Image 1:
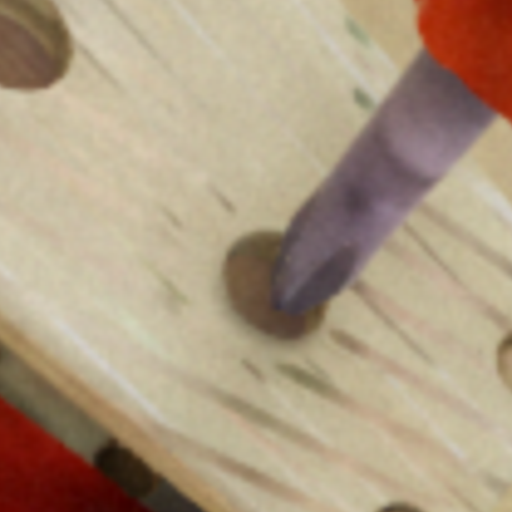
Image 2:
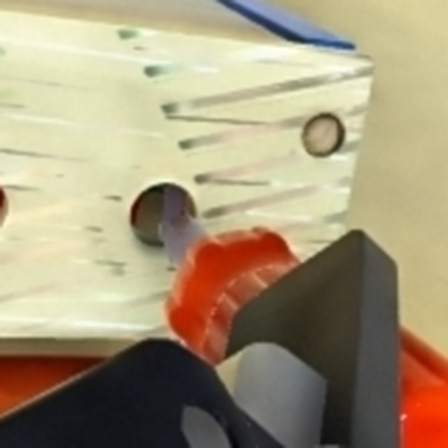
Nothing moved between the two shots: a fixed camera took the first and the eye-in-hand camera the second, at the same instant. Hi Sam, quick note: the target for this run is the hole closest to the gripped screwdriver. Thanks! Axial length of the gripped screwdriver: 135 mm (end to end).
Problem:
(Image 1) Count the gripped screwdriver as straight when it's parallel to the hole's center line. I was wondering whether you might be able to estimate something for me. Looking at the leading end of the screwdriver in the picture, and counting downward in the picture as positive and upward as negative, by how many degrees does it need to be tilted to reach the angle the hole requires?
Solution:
-7°
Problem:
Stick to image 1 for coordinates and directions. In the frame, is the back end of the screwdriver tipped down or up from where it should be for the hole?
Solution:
up
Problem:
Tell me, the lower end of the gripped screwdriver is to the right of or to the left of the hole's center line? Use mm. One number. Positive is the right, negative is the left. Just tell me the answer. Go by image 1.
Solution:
0.2
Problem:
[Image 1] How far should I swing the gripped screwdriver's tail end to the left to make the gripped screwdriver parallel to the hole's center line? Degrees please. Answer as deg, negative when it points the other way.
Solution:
3
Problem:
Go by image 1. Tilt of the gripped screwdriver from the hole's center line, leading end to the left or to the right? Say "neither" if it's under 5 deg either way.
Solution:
neither
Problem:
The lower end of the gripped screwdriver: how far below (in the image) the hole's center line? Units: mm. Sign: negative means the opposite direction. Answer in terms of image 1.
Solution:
2.8
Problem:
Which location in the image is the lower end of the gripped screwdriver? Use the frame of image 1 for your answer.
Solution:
(282, 300)
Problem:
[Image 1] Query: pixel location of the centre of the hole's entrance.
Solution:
(278, 283)
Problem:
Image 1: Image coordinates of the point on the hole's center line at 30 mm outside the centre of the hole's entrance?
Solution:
(366, 182)
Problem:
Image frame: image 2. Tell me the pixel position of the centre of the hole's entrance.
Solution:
(163, 215)
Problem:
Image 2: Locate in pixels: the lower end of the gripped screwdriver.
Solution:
(170, 227)
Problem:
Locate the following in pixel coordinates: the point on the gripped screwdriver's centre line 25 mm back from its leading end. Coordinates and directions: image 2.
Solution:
(196, 254)
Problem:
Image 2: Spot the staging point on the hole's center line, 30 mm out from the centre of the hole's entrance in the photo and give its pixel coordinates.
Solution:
(195, 266)
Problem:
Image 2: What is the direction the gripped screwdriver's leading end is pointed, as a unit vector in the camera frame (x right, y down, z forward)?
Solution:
[-0.37, -0.01, 0.93]
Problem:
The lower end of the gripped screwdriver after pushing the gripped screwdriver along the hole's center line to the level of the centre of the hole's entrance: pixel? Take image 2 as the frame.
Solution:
(169, 224)
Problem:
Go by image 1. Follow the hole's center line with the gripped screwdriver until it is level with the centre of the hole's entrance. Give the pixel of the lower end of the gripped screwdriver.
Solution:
(279, 304)
